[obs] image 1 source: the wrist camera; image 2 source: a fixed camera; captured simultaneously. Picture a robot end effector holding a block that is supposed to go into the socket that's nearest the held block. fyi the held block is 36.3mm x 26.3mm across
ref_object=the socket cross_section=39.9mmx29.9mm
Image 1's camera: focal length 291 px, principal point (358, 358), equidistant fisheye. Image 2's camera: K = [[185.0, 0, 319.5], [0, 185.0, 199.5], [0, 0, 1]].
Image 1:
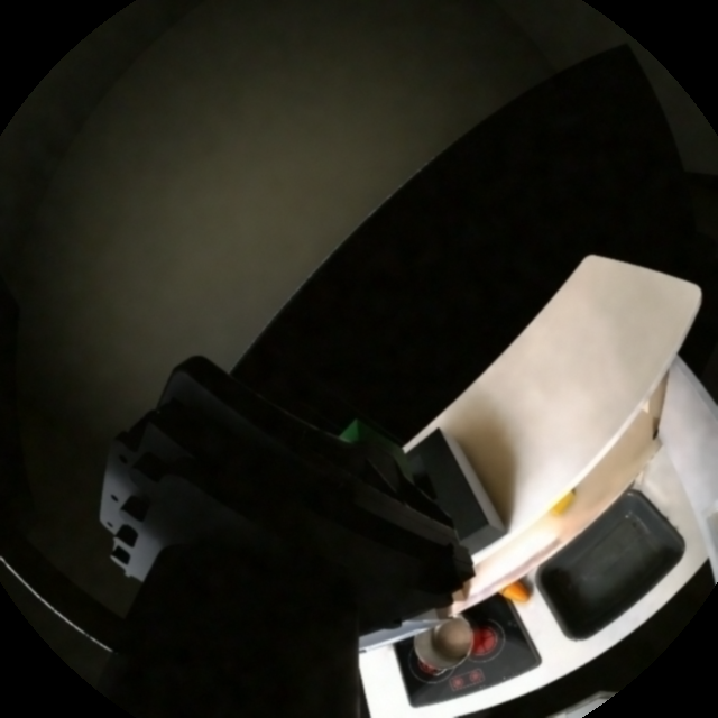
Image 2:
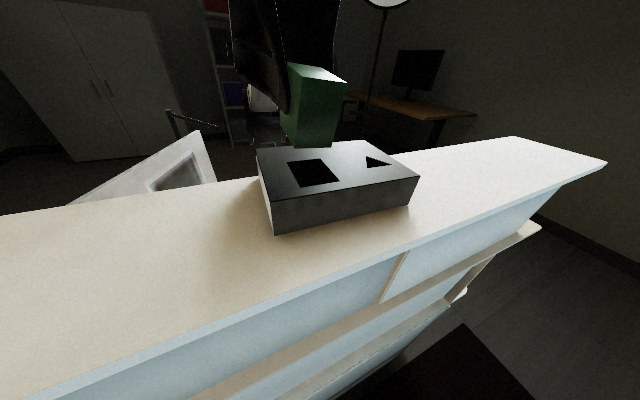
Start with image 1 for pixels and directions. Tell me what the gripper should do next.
Tilt the block's tail end 9 degrees to the near side, pivoting on its leading end. Turn it 3 degrees clockwise, as seen from its tail end. Move the block 1.9 mm toward the top of the picture and 9.0 mm to the far side. Then push it straight in.
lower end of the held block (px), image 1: (394, 481)
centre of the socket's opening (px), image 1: (410, 486)
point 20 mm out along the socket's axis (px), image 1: (391, 476)
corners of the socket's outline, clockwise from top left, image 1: (388, 477), (419, 453), (437, 497), (400, 521)
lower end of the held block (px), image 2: (304, 135)
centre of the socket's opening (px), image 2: (311, 171)
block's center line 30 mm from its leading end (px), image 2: (310, 88)
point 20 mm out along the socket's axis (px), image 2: (312, 145)
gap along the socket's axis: 24.6 mm
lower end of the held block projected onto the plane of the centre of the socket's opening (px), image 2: (304, 166)
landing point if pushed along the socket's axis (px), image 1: (417, 493)
